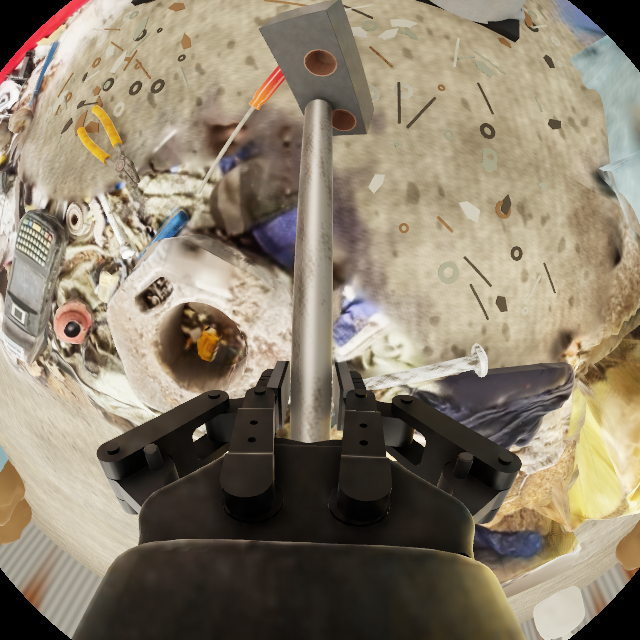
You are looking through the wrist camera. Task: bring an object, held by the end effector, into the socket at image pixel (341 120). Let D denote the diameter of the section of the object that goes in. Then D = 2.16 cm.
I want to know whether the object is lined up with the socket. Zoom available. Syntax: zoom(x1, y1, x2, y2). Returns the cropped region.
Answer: zoom(260, 20, 410, 170)
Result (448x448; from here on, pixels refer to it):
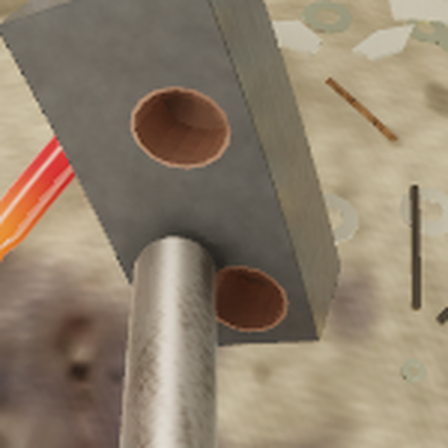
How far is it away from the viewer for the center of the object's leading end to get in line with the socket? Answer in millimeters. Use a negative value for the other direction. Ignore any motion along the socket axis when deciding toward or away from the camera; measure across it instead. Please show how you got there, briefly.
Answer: Leading end at (175, 264), socket at (244, 299)
Gap along the axis ≈ 5.7 mm
Pushed straight in, it lands at (180, 254)
Its miss has a component of 19.6 px toward the viewer
Scale that way ≈ 2.62 px/mm
Offset = 19.6 / 2.62 = 7.5 mm
=> 7.5
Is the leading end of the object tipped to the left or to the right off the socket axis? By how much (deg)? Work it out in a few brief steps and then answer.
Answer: Leading end at (175, 264)
50 mm back along its center line: (170, 383)
If it were straight, that would be at (120, 375)
The difference has a component of 49.6 px to the right
At about 4.18 px/mm, that's 49.6 / 4.18 = 11.9 mm
Its tail end leans asin(11.9 / 50) = 14° that way, so its leading end points to the left
=> left, 14°
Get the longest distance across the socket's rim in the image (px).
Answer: 80 px
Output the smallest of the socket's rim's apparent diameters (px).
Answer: 58 px
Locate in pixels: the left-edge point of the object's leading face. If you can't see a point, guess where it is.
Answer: (137, 256)
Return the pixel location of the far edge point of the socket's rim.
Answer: (231, 325)
